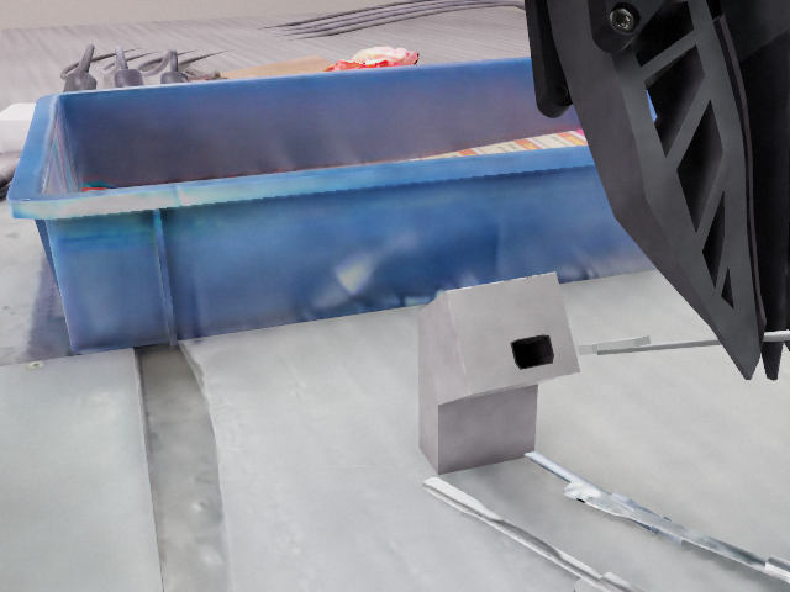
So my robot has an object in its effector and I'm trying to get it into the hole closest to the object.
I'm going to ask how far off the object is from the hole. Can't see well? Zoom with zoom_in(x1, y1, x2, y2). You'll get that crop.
zoom_in(460, 280, 620, 440)
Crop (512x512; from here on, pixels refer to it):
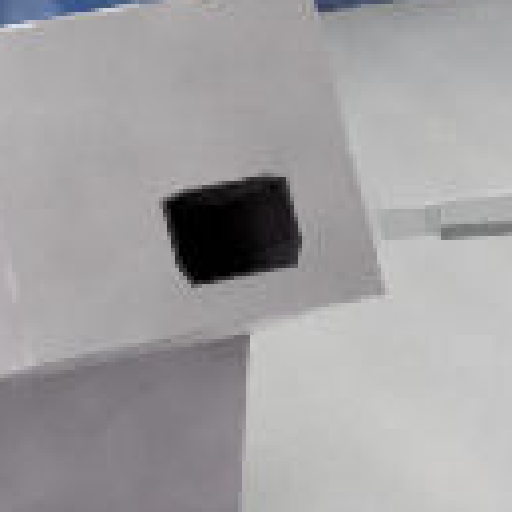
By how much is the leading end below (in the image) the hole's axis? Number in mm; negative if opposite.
4.4
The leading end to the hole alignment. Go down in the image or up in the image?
up
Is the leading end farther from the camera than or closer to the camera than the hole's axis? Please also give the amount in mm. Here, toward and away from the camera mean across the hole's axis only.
3.3 mm farther
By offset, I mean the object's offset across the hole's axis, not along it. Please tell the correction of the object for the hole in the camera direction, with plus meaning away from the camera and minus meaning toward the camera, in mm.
-3.3 mm
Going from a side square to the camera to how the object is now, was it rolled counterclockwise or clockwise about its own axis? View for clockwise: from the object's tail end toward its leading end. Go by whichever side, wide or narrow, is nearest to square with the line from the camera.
counterclockwise
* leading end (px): [399, 221]
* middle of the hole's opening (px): [233, 229]
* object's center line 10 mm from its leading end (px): [454, 215]
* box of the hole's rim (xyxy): [167, 180, 294, 280]
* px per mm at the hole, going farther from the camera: 9.7
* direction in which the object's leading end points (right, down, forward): [-0.25, 0.10, 0.96]
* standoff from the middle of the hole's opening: 27.2 mm
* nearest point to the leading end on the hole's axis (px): [349, 185]
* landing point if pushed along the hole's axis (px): [279, 261]
